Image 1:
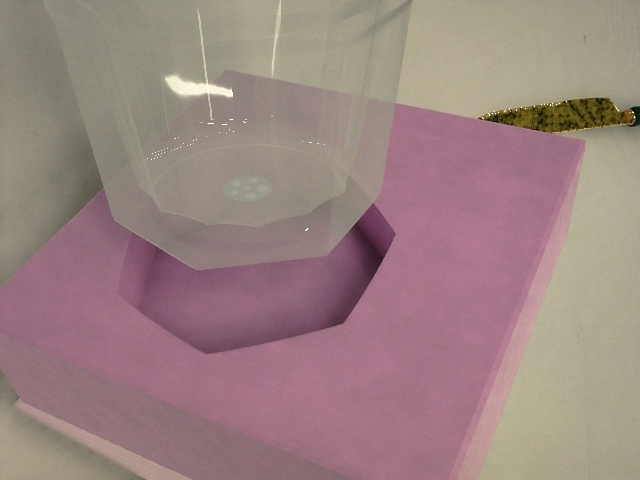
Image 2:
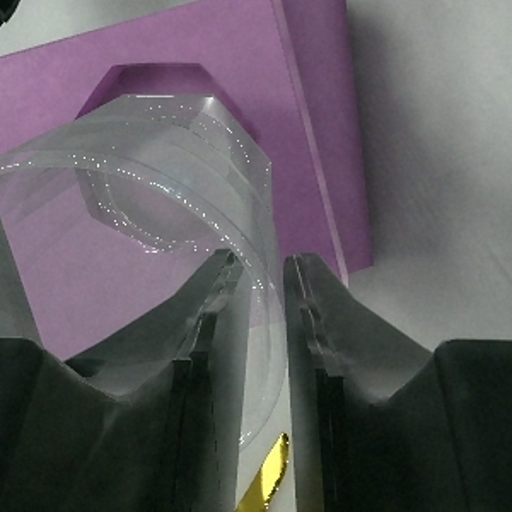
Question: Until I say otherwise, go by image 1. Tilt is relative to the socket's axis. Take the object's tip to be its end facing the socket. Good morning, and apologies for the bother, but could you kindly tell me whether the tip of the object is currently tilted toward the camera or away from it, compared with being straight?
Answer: Toward
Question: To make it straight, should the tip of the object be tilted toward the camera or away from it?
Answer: The tip should be tilted 7° away from the camera.
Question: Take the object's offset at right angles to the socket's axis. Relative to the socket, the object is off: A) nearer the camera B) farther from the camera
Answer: B
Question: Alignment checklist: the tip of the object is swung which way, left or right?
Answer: left
